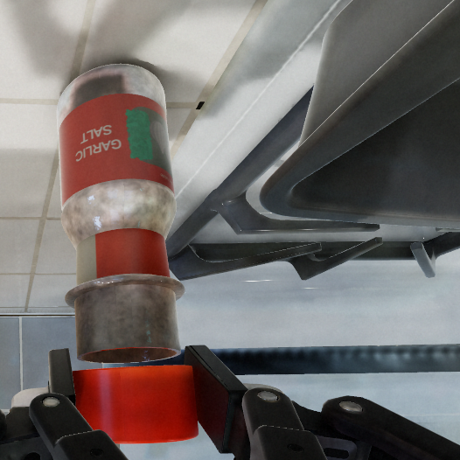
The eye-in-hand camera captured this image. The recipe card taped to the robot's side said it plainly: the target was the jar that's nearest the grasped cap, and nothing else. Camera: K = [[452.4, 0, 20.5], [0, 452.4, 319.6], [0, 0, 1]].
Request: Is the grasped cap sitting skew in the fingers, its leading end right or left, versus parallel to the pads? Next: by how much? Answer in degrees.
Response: Left, 1°

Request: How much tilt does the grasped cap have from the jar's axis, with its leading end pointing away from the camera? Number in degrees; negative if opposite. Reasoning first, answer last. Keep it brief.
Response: If it were straight, the grasped cap would be seen about 83° from end-on
It's seen about 88° from end-on
Its back end leans 88 - 83 = 5° away from the camera, so its leading end points toward the camera
=> -5
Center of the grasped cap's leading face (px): (128, 368)
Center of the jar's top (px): (127, 356)
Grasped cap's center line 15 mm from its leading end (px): (132, 411)
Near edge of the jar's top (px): (127, 347)
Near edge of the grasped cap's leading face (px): (128, 366)
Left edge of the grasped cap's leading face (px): (69, 371)
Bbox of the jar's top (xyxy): [76, 347, 180, 363]
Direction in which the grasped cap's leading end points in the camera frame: [-0.04, -0.99, 0.15]

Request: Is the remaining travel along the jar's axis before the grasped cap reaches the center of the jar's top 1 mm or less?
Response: No
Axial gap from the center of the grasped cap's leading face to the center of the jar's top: 5.5 mm
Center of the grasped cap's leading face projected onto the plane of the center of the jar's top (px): (127, 353)
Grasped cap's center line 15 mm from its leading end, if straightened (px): (131, 411)
